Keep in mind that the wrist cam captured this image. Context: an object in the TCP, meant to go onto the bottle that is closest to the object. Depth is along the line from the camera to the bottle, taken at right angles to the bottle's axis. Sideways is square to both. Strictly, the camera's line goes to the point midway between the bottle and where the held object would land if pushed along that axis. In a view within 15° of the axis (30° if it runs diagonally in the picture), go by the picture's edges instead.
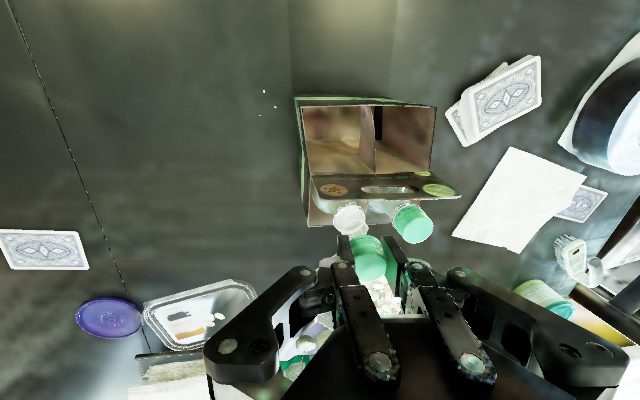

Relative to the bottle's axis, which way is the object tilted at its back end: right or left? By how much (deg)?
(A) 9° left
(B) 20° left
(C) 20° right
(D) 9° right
A

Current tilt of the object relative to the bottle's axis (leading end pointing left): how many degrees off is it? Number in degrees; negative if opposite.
-9

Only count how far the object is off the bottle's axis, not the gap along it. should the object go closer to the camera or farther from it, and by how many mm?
closer to the camera, 1.9 mm

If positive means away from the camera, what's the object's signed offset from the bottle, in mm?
+1.9 mm
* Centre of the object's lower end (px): [363, 249]
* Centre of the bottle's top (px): [355, 230]
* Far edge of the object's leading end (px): [369, 262]
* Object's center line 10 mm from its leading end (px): [365, 259]
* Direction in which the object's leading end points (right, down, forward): [0.01, -0.49, 0.87]
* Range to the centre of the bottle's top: 19.4 cm
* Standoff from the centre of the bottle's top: 19.9 mm
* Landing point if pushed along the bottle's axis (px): [355, 232]
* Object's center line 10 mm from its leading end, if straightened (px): [368, 259]
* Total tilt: 10°
